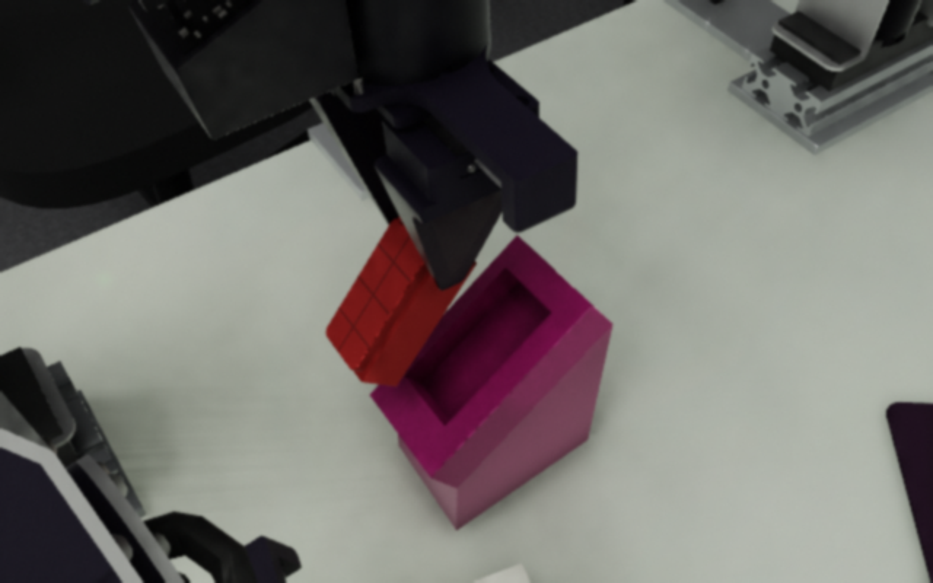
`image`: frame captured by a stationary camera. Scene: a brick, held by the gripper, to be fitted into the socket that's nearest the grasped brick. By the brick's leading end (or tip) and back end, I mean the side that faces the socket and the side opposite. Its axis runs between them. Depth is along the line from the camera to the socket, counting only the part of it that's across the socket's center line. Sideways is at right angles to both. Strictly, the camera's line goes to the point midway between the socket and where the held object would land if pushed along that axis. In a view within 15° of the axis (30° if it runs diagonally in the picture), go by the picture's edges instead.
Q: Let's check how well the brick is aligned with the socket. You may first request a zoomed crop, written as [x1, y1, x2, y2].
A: [270, 110, 650, 490]
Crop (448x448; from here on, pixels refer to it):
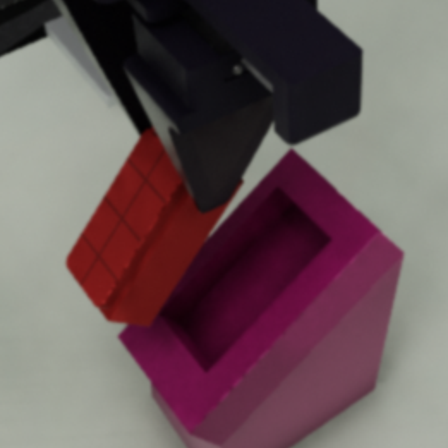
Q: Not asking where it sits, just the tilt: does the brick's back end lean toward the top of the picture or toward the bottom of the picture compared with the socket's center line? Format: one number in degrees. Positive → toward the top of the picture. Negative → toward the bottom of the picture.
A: -15.2
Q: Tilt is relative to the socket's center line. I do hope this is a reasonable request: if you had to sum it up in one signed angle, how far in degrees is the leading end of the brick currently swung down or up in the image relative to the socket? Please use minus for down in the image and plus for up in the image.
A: +15.2°
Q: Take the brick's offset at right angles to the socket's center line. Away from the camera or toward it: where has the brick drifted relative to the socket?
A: Away from it
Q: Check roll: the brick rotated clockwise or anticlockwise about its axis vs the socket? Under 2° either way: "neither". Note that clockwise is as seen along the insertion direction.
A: neither
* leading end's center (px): (172, 228)
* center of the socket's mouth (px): (242, 277)
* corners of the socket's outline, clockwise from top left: (277, 185), (331, 239), (206, 373), (158, 314)
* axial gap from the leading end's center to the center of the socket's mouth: 31.0 mm
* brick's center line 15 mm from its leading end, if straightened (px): (148, 212)
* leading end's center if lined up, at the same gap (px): (197, 248)
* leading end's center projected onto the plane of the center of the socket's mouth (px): (217, 258)
